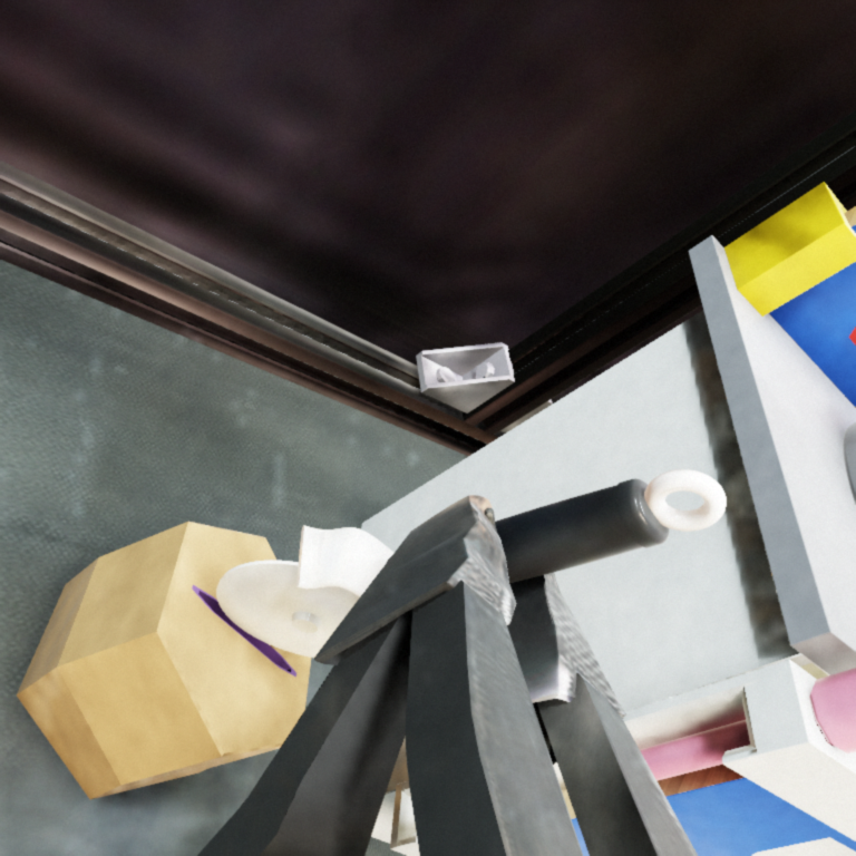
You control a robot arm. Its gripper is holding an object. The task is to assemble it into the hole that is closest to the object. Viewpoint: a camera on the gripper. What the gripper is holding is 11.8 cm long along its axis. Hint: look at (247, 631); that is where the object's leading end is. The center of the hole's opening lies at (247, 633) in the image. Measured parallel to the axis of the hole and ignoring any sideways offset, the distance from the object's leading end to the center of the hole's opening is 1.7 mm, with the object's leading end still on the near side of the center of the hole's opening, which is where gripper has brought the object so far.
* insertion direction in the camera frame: [-0.88, 0.35, 0.32]
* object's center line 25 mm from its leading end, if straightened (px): (335, 600)
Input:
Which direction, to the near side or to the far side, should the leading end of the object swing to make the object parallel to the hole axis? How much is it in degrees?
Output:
near side, 15°
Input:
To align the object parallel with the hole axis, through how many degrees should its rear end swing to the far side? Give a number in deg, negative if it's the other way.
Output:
15
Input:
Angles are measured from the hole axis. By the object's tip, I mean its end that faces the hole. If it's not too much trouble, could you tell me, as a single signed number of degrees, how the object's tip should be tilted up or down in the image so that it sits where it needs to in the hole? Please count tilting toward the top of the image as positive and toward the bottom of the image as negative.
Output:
-2°
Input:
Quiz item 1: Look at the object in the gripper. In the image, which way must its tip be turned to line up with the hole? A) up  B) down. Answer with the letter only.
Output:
B
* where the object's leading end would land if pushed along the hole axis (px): (241, 632)
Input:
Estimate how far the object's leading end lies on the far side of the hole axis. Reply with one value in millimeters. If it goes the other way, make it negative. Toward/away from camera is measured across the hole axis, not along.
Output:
-2.2
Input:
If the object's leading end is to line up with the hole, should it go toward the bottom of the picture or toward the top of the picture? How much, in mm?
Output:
down, 0.6 mm
